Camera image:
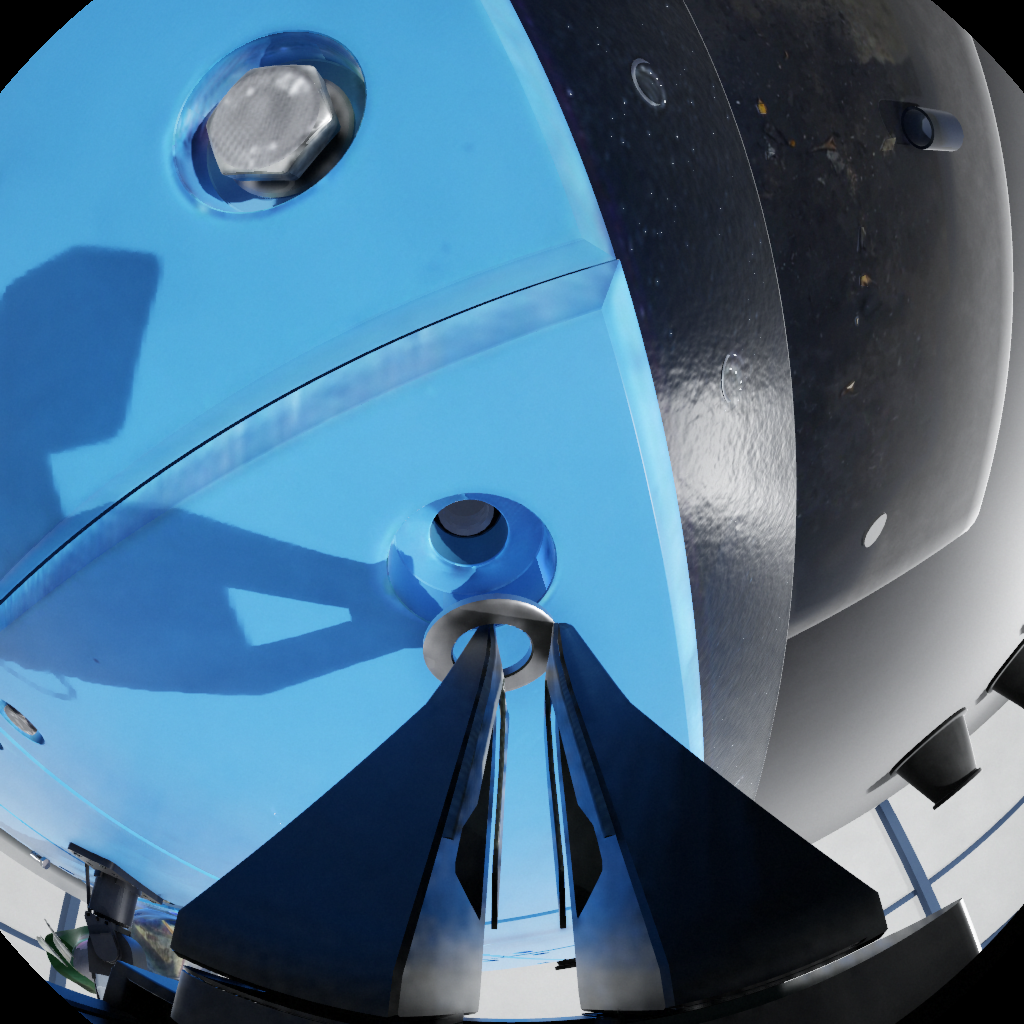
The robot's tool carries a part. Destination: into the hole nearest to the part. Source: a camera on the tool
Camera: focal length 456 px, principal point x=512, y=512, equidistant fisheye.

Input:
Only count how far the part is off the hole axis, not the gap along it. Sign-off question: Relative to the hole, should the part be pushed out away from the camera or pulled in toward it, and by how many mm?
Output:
In toward the camera, 9.2 mm
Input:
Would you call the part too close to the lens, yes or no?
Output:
No
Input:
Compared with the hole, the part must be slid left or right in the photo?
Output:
Left
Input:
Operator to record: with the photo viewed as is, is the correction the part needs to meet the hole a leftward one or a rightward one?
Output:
Leftward
